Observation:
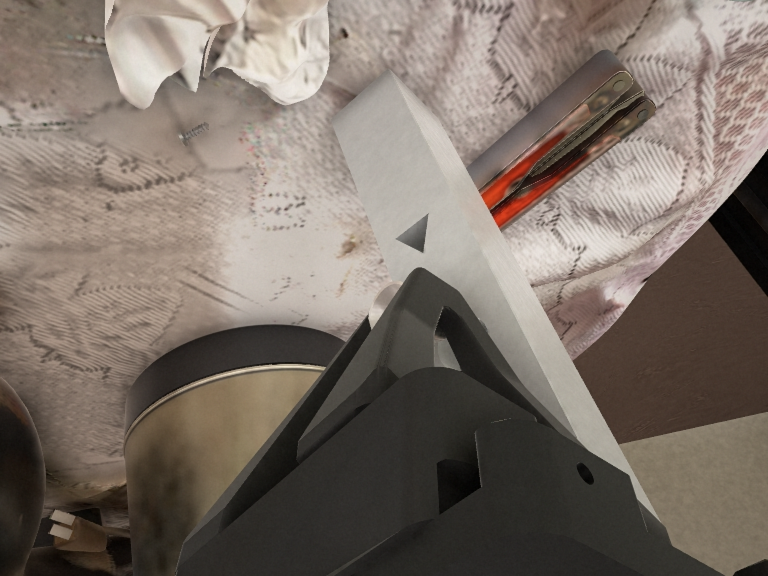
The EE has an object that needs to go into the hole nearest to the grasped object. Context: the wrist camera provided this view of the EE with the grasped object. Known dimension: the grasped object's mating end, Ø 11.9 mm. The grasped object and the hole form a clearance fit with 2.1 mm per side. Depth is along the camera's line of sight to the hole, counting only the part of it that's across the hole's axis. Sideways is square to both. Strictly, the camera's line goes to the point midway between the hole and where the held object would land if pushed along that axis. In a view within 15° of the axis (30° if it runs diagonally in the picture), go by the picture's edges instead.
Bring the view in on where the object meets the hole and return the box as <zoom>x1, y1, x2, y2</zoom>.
<zoom>410, 290, 540, 420</zoom>
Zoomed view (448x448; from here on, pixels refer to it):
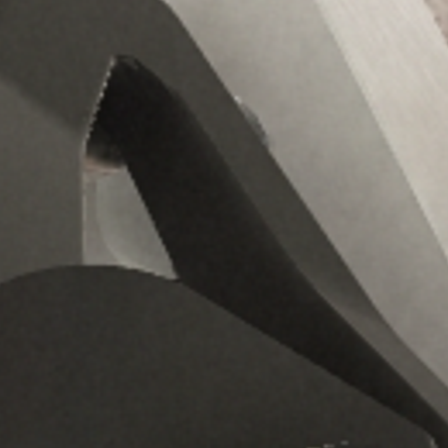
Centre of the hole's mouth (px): [181, 182]
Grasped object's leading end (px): [111, 143]
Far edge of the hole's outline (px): [112, 140]
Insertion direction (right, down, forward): [0.60, 0.37, 0.71]
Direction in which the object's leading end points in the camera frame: [0.73, 0.30, 0.61]
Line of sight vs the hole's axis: 36.9°
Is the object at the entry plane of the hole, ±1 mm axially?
No
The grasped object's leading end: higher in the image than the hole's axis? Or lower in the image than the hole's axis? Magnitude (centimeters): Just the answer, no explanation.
0.03 cm lower
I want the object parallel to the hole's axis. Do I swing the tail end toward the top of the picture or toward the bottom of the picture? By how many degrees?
7.4° up
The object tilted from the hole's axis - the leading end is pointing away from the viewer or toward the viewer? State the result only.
Toward
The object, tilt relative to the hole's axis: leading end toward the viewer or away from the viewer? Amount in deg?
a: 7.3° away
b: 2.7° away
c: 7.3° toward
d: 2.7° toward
c
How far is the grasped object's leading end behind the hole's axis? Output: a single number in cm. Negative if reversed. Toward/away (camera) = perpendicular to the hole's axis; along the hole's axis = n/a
-0.15
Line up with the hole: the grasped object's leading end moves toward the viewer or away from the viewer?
Away
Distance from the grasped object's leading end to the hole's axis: 0.16 cm
